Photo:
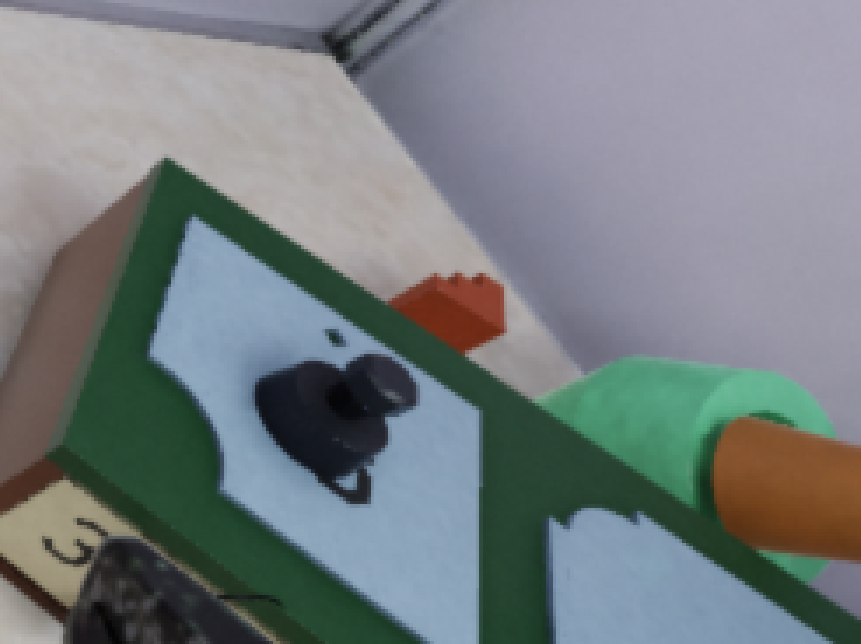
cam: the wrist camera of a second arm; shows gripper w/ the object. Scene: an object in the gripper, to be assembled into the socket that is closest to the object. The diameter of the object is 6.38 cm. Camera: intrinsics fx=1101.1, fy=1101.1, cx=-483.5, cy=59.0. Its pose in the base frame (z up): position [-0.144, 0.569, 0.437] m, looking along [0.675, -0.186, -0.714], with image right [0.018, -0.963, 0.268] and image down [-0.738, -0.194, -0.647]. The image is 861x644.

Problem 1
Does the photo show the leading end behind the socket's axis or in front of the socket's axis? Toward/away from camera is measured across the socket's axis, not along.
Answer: in front
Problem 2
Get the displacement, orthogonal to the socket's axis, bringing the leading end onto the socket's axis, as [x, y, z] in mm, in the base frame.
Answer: [1.9, -22.2, 1.3]
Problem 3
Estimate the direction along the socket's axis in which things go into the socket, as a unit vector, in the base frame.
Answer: [0.57, 0.00, -0.82]
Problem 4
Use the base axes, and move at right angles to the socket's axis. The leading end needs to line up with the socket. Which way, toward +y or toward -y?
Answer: -y
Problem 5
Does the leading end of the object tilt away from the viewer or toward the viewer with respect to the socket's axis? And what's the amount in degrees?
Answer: 8° toward
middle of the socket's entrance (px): (771, 480)
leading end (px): (749, 481)
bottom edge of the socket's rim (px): (769, 550)
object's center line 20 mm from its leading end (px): (808, 493)
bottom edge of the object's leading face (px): (748, 549)
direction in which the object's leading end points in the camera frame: [-0.34, 0.09, 0.94]
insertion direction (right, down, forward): [-0.21, 0.11, 0.97]
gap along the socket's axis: 4.6 mm
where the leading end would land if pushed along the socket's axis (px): (737, 479)
